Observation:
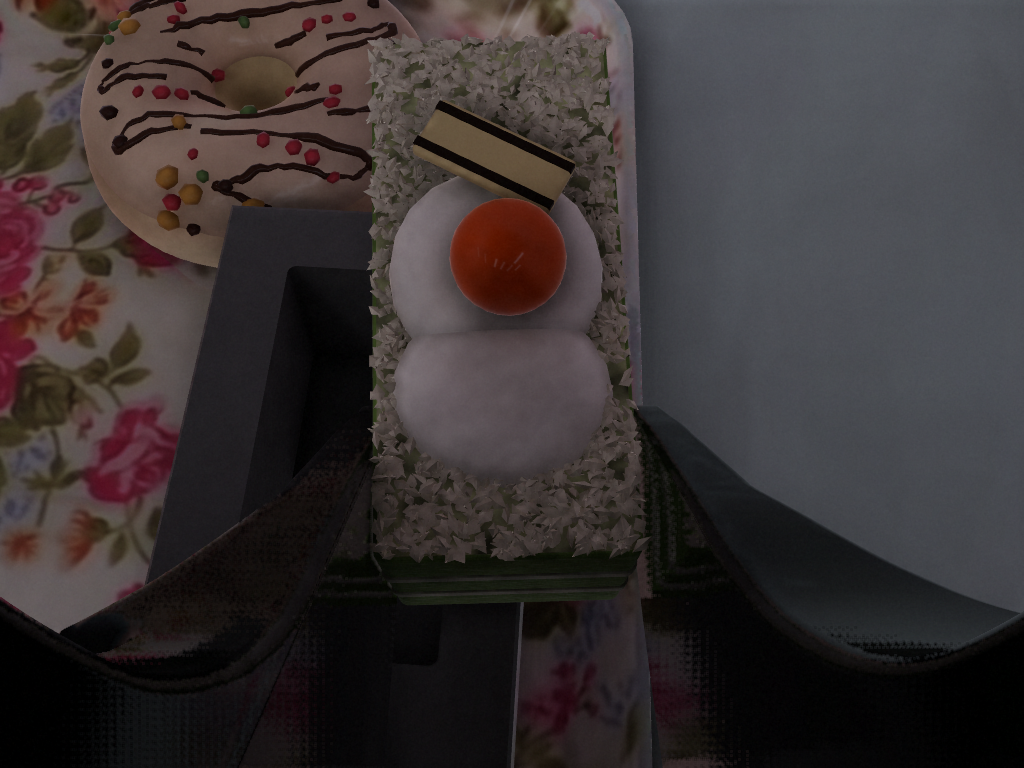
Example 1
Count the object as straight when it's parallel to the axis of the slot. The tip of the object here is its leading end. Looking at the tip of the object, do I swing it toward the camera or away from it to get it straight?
Toward

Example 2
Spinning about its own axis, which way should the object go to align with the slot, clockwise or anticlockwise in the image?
It should go clockwise.

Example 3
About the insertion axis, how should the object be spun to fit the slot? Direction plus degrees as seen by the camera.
CW 6°

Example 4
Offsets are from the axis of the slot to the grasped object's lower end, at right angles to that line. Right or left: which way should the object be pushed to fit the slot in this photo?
It should be pushed to the left.

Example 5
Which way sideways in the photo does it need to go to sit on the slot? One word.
left

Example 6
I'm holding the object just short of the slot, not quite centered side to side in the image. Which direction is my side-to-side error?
Rightward.
